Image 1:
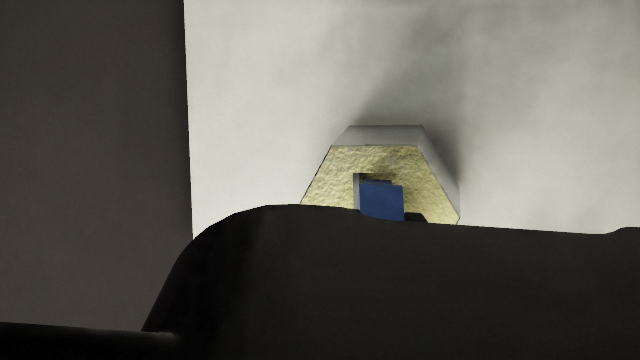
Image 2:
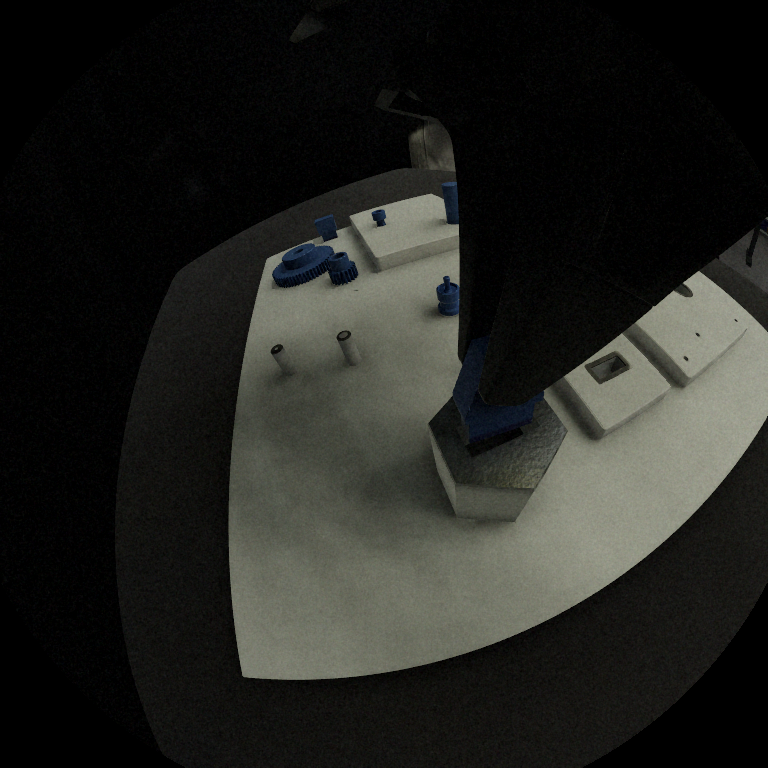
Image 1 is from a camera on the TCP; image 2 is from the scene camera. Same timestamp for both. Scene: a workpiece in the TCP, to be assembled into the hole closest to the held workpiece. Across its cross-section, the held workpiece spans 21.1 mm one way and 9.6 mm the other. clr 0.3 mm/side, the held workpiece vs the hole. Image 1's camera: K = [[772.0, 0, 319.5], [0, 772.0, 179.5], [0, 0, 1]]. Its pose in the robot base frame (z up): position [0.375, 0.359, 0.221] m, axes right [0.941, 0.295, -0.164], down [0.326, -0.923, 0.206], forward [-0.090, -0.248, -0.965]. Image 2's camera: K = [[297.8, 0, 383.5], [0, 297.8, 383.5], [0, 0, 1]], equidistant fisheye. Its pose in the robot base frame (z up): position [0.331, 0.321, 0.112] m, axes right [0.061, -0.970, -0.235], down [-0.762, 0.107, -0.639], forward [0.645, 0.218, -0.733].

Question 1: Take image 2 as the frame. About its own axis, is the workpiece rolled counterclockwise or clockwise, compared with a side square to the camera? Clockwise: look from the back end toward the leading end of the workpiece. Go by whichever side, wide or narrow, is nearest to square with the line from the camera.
Counterclockwise
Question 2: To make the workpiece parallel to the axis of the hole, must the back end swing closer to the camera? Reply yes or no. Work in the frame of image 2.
Yes
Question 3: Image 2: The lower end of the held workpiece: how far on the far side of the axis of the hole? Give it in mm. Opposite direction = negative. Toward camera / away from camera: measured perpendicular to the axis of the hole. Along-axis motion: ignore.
0
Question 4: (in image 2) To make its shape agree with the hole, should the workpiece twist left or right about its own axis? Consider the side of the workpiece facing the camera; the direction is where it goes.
Right
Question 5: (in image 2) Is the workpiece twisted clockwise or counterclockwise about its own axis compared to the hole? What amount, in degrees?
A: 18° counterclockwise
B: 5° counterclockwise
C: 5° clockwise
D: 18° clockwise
C
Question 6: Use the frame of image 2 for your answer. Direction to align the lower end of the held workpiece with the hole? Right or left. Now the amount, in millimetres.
Right, 1 mm
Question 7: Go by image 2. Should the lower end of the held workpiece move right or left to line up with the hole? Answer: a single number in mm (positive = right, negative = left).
1
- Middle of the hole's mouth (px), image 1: x=374, y=217
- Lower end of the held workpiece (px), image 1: x=374, y=216
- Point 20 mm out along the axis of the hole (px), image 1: x=366, y=240
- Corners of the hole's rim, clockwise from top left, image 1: x=352, y=172, x=395, y=173, x=396, y=260, x=354, y=259
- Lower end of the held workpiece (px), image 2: x=497, y=424
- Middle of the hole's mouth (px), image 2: x=498, y=427
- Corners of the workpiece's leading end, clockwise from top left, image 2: x=461, y=425, x=520, y=406, x=531, y=422, x=469, y=443
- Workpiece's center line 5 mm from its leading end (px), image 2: x=497, y=411
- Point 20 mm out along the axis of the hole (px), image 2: x=504, y=379
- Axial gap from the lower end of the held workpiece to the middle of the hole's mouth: 2 mm
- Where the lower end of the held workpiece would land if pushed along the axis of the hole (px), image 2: x=496, y=427
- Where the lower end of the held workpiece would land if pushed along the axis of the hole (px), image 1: x=375, y=214
